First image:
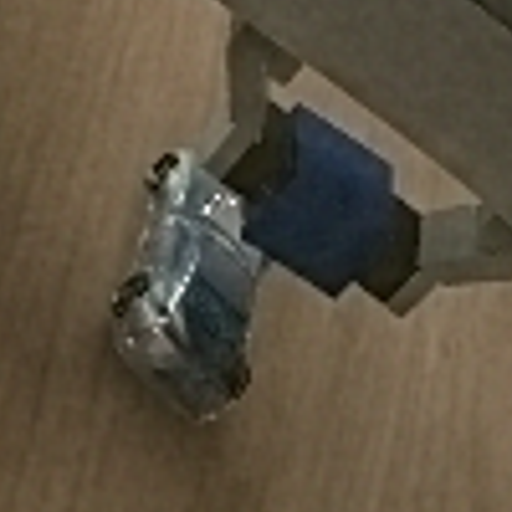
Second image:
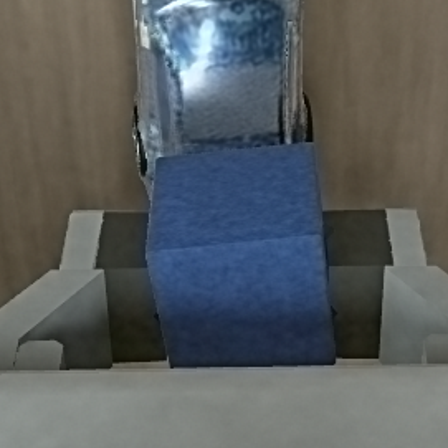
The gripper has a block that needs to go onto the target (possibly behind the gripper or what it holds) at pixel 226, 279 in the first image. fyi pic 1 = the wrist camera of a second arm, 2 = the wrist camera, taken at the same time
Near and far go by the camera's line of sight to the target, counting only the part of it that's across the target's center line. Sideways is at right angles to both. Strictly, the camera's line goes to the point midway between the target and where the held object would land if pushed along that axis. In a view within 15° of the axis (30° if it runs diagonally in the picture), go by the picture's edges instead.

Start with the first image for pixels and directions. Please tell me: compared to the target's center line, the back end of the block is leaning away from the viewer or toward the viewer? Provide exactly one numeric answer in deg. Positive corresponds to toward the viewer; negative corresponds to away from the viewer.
3
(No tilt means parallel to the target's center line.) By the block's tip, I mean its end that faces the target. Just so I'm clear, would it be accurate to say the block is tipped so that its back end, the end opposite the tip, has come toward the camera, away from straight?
Yes
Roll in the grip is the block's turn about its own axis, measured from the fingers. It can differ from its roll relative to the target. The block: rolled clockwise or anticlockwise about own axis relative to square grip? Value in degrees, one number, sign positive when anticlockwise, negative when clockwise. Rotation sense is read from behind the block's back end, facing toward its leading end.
7
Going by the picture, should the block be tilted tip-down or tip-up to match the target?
tip-up
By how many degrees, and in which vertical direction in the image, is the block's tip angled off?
9° down
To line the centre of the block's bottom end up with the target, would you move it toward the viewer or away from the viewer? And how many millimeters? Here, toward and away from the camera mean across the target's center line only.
3 mm away
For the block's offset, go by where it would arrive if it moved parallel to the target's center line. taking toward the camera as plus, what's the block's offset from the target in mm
+3 mm
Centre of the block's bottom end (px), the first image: (289, 232)
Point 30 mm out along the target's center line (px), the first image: (308, 224)
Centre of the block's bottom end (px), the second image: (244, 212)
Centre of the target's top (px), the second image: (231, 114)
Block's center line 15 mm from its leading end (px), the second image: (244, 270)
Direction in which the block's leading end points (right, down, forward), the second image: [-0.06, -0.58, 0.81]
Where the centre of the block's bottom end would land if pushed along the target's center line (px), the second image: (220, 125)
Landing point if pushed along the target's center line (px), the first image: (218, 279)
